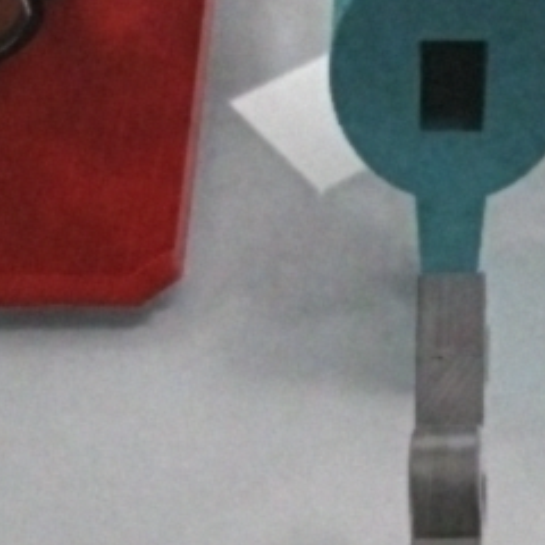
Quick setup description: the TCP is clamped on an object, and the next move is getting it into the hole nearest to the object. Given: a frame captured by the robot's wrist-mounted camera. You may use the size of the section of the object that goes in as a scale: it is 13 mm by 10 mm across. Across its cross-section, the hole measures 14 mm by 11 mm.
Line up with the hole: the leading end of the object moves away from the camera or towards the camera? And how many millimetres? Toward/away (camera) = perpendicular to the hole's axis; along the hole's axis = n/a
Towards, 6 mm
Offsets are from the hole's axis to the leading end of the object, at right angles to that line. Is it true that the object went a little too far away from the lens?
Yes
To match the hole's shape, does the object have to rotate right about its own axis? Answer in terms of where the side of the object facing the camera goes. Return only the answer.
Yes
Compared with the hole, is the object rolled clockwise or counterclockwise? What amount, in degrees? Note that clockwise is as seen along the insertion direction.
Counterclockwise, 6 deg
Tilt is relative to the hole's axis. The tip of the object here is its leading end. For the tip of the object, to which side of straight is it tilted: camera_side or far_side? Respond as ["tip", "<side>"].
["tip", "camera_side"]
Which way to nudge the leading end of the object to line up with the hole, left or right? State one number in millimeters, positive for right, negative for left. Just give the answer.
-1
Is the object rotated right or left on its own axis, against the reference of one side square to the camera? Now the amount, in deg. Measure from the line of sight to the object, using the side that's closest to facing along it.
Left, 6 deg
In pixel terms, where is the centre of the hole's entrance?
(452, 87)
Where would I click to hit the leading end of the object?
(455, 303)
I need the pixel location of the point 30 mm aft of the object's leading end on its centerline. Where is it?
(450, 478)
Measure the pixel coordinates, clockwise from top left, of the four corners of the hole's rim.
(417, 40), (488, 40), (484, 130), (419, 130)
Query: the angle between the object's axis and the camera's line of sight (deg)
50 deg
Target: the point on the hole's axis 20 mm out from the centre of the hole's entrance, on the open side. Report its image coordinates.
(451, 172)
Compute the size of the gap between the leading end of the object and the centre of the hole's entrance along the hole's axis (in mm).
41 mm
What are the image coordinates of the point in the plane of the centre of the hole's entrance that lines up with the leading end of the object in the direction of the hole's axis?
(457, 122)
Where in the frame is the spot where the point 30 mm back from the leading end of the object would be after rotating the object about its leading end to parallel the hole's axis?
(453, 458)
